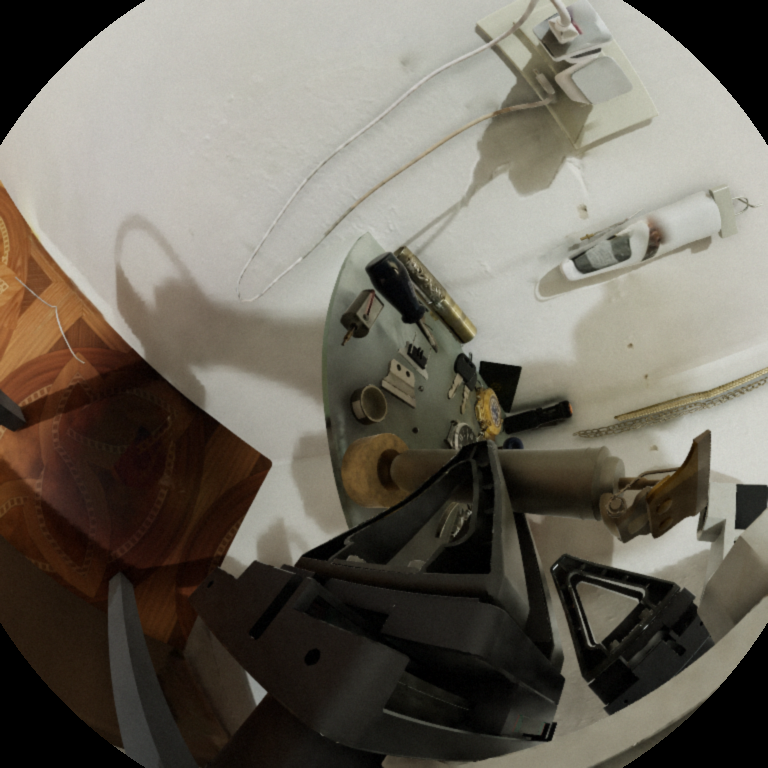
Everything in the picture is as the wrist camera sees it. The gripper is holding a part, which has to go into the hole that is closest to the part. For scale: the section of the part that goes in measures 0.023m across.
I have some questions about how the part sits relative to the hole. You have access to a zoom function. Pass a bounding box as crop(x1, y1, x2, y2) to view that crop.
crop(340, 410, 460, 530)
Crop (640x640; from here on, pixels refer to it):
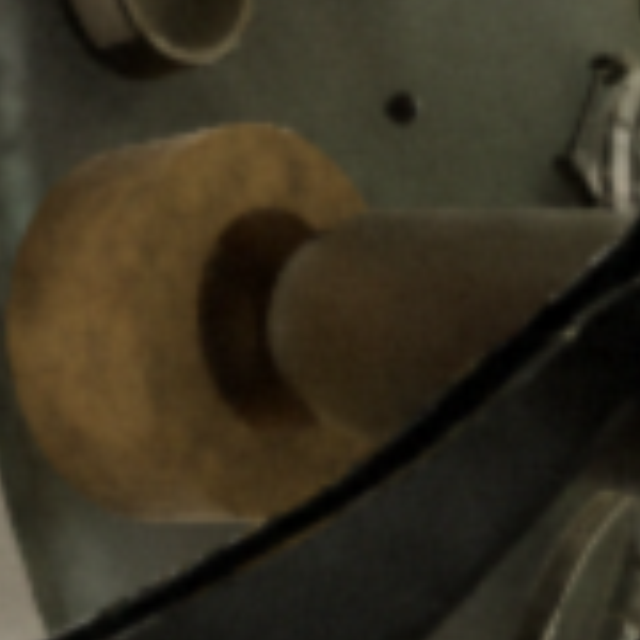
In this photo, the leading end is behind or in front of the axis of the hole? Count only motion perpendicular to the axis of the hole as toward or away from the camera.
Behind
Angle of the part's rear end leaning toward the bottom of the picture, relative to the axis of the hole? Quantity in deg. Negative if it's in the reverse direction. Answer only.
8.3
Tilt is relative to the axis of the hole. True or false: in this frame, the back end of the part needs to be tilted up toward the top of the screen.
True
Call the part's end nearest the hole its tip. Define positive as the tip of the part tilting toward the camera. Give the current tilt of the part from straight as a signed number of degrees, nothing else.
-15.9
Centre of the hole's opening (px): (279, 320)
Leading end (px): (344, 319)
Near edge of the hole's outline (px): (198, 329)
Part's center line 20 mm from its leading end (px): (472, 334)
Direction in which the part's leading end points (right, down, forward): [-0.53, 0.15, 0.83]
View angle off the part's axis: 36.2°
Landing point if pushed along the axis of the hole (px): (298, 324)
